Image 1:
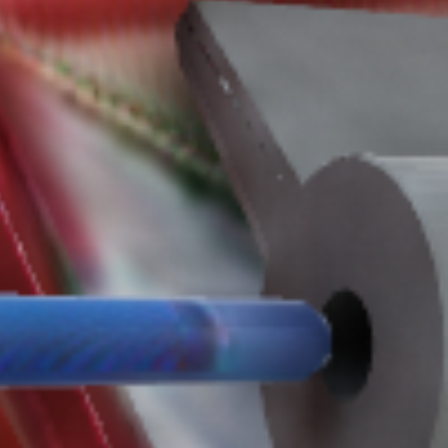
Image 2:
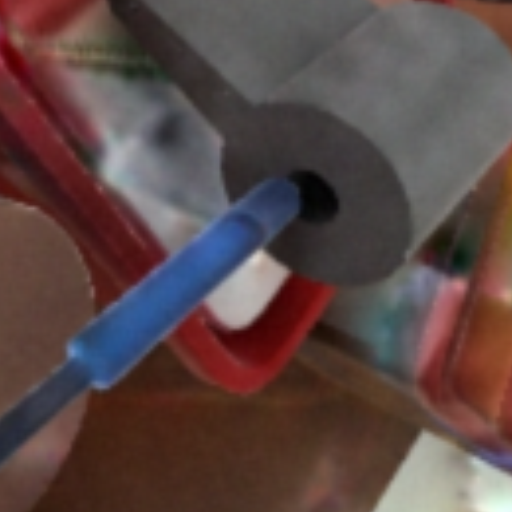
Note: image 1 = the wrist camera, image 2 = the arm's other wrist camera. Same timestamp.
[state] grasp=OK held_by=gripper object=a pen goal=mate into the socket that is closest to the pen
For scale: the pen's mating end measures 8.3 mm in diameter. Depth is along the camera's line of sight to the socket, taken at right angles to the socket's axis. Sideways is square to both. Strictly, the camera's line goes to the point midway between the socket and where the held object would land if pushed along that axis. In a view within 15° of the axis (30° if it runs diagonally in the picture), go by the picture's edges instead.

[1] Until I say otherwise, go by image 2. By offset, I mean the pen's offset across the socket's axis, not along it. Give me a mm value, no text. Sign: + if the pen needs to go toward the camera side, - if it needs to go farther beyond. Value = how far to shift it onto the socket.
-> 2.4
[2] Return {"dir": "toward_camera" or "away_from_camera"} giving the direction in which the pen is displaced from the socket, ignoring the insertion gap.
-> {"dir": "away_from_camera"}
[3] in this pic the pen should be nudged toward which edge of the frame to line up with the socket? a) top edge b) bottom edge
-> b
